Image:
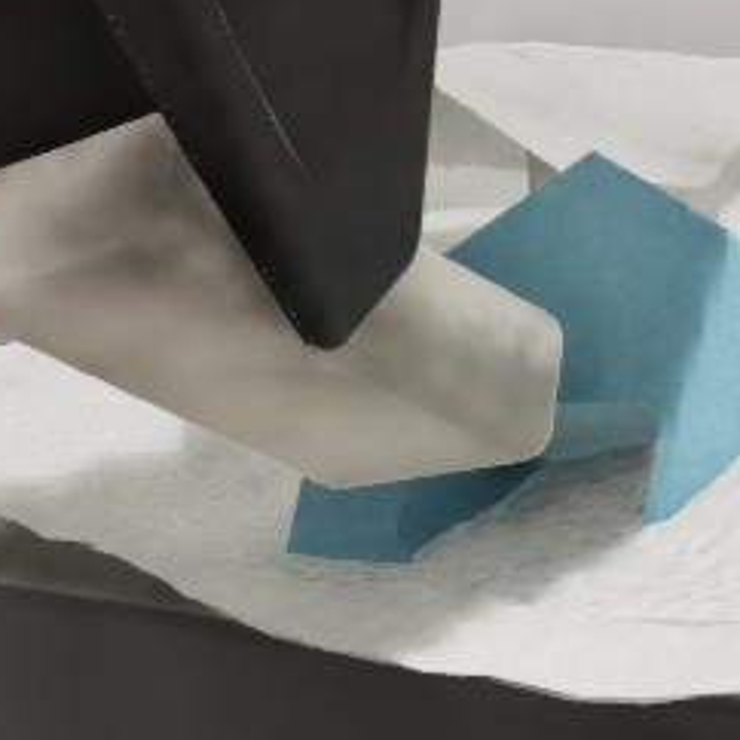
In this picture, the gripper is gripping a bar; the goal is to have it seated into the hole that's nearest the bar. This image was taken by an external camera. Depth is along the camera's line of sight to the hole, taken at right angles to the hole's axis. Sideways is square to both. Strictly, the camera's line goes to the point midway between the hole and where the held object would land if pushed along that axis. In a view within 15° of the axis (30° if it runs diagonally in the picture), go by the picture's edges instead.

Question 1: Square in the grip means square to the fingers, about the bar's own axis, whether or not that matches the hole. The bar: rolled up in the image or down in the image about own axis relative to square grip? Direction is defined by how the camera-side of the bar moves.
Up

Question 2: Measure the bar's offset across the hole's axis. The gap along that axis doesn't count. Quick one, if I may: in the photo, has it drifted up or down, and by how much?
Up, 3.1 mm

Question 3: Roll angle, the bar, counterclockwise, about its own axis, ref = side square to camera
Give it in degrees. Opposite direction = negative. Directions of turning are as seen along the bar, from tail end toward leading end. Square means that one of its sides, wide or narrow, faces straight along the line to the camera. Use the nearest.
29

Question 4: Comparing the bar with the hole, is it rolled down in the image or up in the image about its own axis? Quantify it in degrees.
Up, 7 degrees

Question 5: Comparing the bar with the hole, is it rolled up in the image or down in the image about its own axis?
Up
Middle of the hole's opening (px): (521, 484)
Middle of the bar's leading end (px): (452, 410)
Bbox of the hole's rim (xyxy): [390, 400, 665, 572]
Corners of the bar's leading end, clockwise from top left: (354, 365), (574, 322), (561, 462), (340, 493)
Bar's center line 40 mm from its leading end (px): (124, 242)
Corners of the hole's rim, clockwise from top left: (422, 406), (665, 400), (632, 572), (390, 559)
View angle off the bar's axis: 43 degrees
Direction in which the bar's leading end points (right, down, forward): [0.68, 0.24, 0.69]
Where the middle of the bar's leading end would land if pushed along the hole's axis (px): (528, 449)
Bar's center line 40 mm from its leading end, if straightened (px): (125, 240)
